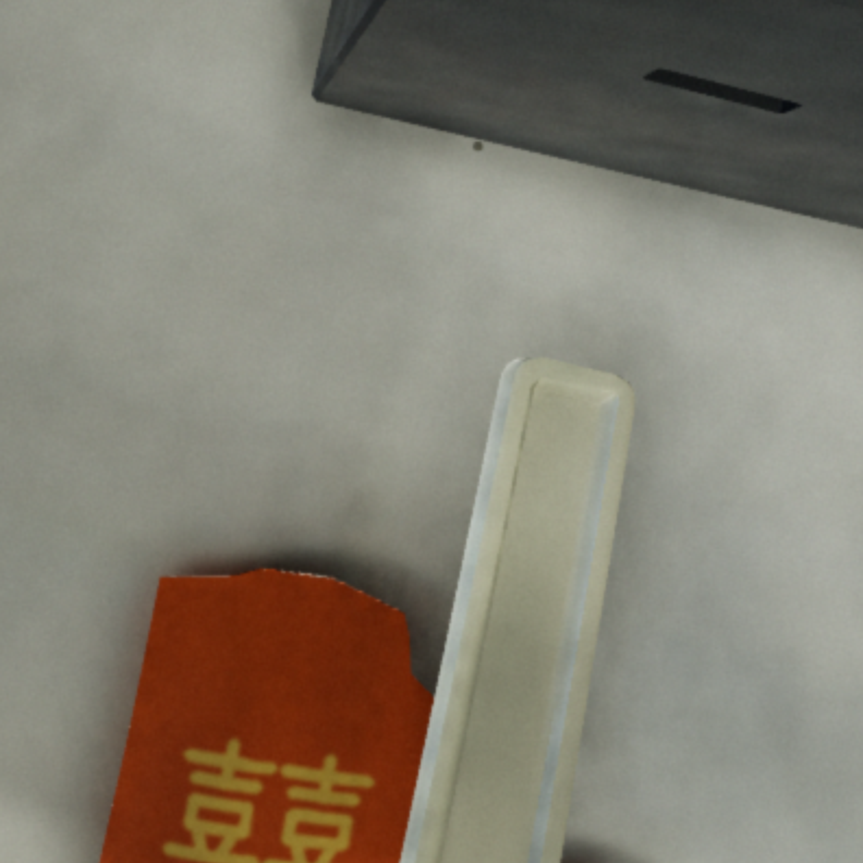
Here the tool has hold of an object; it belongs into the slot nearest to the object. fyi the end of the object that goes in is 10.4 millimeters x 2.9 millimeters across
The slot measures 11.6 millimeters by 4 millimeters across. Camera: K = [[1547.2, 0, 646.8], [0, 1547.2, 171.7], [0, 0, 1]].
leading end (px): [572, 367]
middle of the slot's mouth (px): [722, 91]
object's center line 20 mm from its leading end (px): [517, 659]
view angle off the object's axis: 83 degrees
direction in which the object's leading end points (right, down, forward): [0.17, -0.95, 0.25]
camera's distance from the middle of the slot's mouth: 11.4 cm
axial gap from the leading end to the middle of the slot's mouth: 0.0217 m
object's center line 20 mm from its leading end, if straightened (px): [521, 658]
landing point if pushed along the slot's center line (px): [624, 74]

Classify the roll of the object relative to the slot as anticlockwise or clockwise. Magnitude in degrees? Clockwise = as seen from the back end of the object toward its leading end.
6 degrees clockwise

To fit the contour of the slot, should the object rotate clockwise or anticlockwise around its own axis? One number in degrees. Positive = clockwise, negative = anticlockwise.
-6

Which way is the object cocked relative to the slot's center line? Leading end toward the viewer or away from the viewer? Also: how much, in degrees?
3 degrees away

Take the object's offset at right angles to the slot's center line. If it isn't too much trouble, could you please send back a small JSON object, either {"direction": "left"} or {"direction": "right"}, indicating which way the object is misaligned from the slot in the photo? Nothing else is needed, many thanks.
{"direction": "left"}

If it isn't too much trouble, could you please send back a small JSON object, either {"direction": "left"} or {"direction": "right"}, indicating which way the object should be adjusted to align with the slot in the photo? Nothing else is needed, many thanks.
{"direction": "right"}
